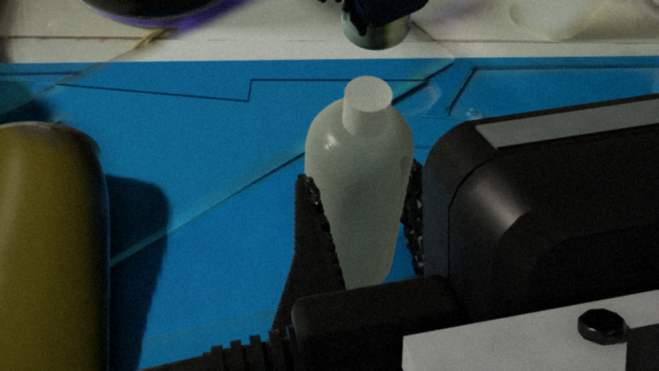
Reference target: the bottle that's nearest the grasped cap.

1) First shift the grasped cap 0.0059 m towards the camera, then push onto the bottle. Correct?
No. Tilt the grasped cap's top 3° right and 3° away from the camera, pivoting on its leading end. Then make that move, and push it straight on.

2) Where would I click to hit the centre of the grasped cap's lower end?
[376, 24]

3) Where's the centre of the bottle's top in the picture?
[368, 93]

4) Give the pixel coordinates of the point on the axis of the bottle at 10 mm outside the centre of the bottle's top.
[372, 61]

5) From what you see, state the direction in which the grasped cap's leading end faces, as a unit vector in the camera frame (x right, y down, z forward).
[0.03, 0.54, 0.84]

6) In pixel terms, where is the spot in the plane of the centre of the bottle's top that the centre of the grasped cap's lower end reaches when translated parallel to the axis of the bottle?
[370, 74]
